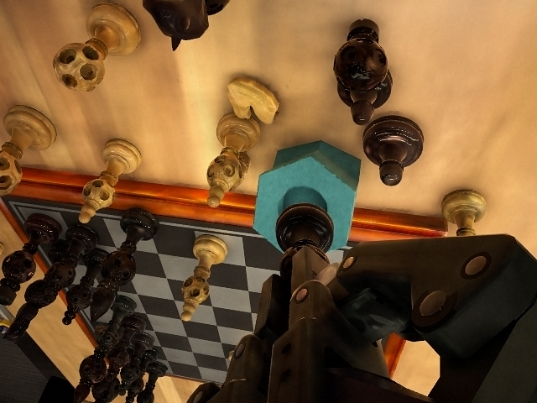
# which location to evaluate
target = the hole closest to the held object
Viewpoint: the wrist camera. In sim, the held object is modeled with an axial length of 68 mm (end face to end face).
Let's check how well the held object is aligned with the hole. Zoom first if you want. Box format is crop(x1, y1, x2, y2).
crop(230, 150, 380, 300)
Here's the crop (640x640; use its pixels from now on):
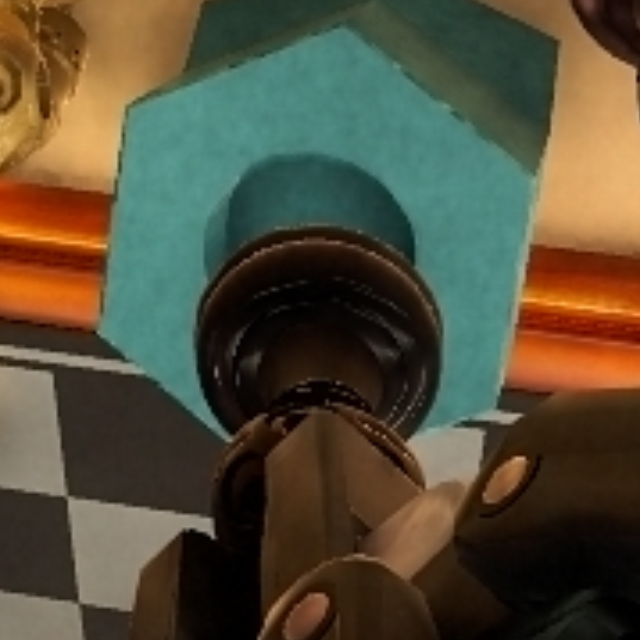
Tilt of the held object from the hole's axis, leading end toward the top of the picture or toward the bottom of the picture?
up
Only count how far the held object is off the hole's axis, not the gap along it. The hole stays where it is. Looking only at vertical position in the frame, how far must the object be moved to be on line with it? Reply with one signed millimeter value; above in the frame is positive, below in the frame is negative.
-2 mm
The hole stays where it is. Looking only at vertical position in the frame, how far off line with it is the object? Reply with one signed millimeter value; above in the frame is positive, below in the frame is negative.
+2 mm
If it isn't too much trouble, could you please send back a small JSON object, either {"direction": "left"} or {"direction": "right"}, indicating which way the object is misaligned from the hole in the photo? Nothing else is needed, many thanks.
{"direction": "right"}
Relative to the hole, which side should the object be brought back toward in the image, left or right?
Left
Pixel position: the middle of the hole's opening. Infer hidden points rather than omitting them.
(308, 258)
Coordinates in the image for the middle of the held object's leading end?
(317, 337)
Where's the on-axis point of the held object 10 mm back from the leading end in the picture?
(318, 372)
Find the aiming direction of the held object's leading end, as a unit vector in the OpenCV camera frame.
[0.07, -0.34, 0.94]
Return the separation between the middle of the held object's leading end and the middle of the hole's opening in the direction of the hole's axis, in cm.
4.8
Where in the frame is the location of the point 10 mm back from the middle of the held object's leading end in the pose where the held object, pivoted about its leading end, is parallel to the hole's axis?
(303, 359)
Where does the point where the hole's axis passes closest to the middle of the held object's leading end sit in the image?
(240, 345)
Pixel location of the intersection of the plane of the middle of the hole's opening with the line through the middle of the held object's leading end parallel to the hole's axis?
(373, 250)
